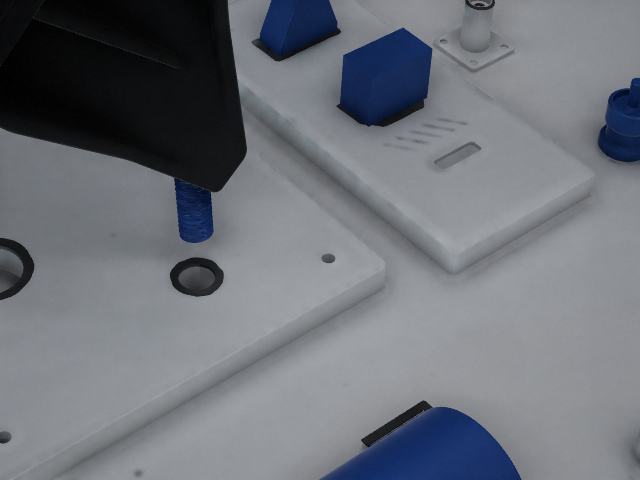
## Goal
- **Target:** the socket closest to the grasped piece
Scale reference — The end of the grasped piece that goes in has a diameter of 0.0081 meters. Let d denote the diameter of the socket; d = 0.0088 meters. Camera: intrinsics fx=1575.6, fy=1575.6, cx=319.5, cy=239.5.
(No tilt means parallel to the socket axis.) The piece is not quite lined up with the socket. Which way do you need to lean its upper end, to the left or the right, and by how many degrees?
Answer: To the right, 3°

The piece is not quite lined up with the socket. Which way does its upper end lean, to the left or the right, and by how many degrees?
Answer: To the left, 3°

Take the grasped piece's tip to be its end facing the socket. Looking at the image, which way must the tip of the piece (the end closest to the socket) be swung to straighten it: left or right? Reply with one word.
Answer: left

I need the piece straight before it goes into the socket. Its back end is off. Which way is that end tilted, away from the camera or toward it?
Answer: Away from the camera.

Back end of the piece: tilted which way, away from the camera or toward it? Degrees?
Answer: Away from the camera, 7°

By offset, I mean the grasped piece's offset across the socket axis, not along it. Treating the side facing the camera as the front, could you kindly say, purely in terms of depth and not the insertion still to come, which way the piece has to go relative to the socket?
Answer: Toward the front
